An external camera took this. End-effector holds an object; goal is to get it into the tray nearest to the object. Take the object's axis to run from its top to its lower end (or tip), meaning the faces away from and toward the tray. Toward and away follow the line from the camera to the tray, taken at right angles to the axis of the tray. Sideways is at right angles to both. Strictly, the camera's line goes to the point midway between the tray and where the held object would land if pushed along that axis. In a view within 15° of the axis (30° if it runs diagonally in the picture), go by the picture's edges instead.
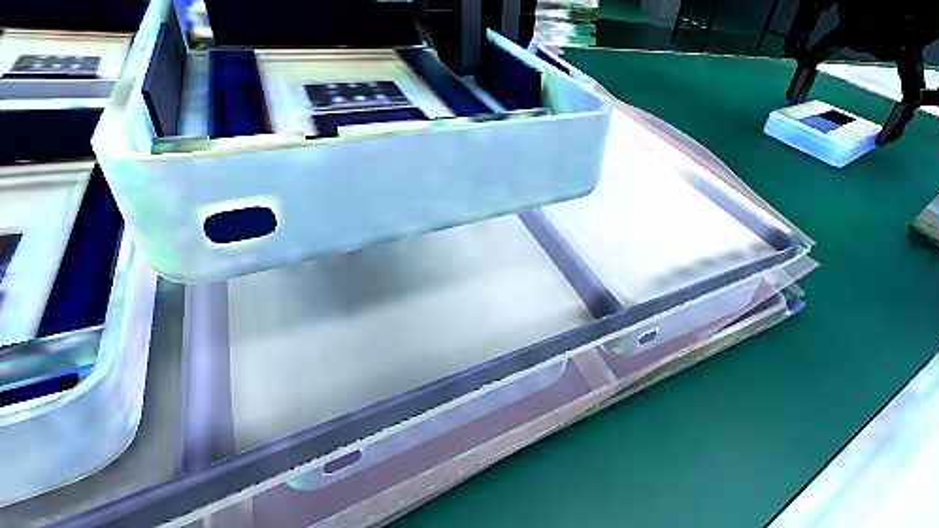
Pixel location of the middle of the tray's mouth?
(391, 211)
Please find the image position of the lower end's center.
(364, 114)
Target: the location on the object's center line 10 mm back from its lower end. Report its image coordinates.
(359, 72)
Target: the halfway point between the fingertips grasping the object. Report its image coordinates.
(475, 40)
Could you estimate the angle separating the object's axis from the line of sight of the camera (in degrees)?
68.1
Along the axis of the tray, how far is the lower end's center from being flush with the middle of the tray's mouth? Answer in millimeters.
34.3 mm
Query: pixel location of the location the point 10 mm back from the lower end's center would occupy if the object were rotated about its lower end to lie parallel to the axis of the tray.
(362, 73)
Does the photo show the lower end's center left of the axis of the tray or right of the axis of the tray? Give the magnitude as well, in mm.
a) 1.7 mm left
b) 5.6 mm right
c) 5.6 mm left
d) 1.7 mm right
c
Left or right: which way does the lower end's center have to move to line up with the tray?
right
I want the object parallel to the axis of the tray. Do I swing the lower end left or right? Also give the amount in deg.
3.4 deg left
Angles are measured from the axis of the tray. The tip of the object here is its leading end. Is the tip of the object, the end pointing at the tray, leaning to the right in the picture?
Yes
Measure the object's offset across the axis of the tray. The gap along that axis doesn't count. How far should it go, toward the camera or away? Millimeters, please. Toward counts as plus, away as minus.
-8.7 mm
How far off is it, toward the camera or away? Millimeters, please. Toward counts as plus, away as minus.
+8.7 mm
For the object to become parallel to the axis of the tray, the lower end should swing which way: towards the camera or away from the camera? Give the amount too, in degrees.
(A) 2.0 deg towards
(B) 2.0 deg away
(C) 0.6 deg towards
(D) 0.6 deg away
B
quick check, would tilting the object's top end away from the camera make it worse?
yes
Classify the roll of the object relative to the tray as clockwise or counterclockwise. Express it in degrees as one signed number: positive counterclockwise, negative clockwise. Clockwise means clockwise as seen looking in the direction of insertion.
+0.6
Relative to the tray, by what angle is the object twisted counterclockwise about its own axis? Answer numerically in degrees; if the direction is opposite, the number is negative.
+0.6
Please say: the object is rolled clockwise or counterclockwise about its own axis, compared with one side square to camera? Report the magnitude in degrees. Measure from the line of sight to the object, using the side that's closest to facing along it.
9.4 deg counterclockwise
